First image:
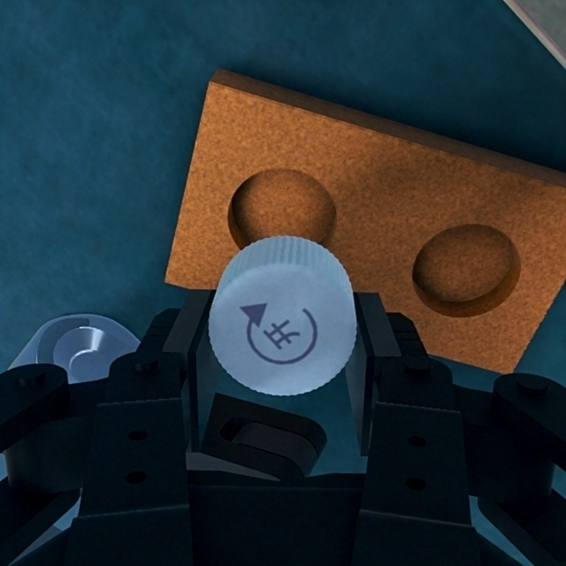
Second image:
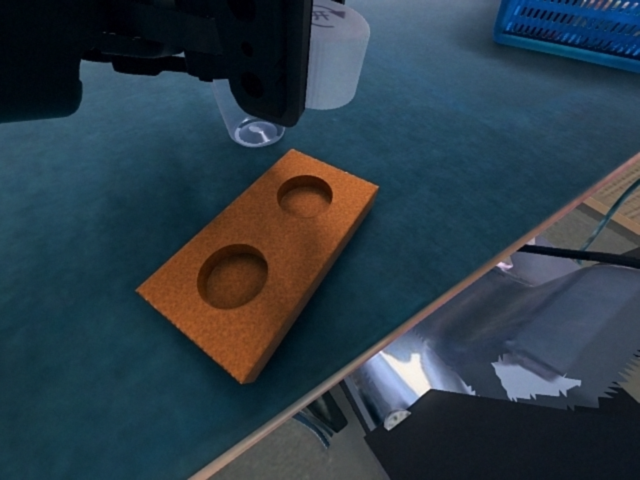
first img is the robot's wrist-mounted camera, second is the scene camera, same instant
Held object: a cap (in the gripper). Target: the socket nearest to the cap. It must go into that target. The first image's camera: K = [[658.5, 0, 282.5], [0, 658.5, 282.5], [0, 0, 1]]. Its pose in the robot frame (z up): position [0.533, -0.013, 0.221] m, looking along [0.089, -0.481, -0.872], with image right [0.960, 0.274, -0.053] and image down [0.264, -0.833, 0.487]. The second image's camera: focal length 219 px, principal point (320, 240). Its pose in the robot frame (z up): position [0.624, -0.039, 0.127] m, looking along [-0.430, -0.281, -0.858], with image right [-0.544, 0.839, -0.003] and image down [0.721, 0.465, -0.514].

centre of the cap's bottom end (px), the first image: (285, 299)
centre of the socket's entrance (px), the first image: (282, 220)
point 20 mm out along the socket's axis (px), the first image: (278, 246)
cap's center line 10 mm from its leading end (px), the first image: (283, 316)
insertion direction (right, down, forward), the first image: [0.05, -0.49, 0.87]
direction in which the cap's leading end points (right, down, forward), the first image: [0.04, -0.35, 0.94]
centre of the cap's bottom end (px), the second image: (313, 83)
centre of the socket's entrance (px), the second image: (304, 194)
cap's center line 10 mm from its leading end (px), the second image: (316, 50)
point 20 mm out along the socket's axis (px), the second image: (302, 170)
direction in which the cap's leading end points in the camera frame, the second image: [-0.14, 0.46, 0.88]
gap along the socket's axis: 67.0 mm
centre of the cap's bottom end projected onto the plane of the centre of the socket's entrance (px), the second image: (316, 202)
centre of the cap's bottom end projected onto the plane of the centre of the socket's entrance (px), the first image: (295, 194)
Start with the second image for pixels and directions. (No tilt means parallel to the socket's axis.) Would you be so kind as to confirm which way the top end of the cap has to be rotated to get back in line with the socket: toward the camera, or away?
Away
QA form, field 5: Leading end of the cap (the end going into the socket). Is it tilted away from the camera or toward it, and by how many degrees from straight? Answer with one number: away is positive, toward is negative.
3.8°
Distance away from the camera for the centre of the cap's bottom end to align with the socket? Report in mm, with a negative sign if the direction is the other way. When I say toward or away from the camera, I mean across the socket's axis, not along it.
7.4
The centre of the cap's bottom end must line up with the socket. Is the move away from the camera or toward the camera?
away
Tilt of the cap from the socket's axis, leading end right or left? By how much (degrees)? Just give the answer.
left, 7.7 deg
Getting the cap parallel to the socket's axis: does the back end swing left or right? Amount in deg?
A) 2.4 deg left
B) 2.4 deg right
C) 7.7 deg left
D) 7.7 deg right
C
